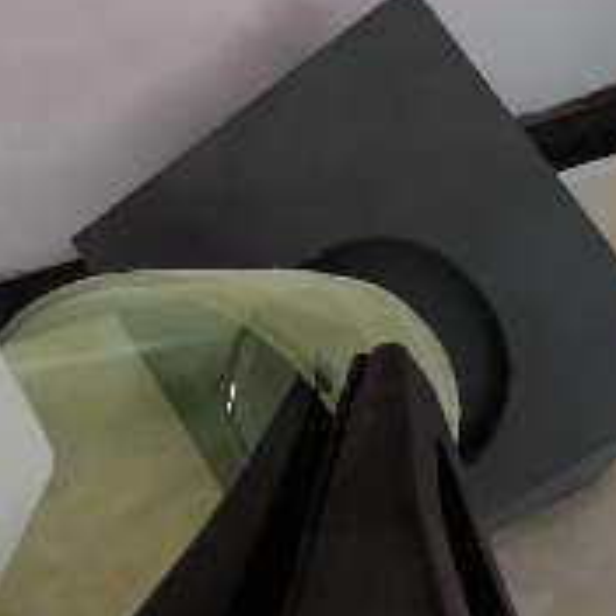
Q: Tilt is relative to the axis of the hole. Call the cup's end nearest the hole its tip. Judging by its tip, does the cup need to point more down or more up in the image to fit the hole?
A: down
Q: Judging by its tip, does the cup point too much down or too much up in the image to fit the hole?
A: up
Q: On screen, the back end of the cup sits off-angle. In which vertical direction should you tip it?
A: Up
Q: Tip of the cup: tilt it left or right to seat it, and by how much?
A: Left by 9°
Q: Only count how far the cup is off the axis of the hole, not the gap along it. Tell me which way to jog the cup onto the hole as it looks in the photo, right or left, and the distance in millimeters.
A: Right, 8.5 millimeters
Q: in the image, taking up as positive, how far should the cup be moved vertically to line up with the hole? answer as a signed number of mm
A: +7.2 mm
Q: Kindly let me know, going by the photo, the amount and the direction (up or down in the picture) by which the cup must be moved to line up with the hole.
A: Up, 7.2 mm
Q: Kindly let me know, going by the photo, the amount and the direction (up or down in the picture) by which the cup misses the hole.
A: Down, 7.2 mm
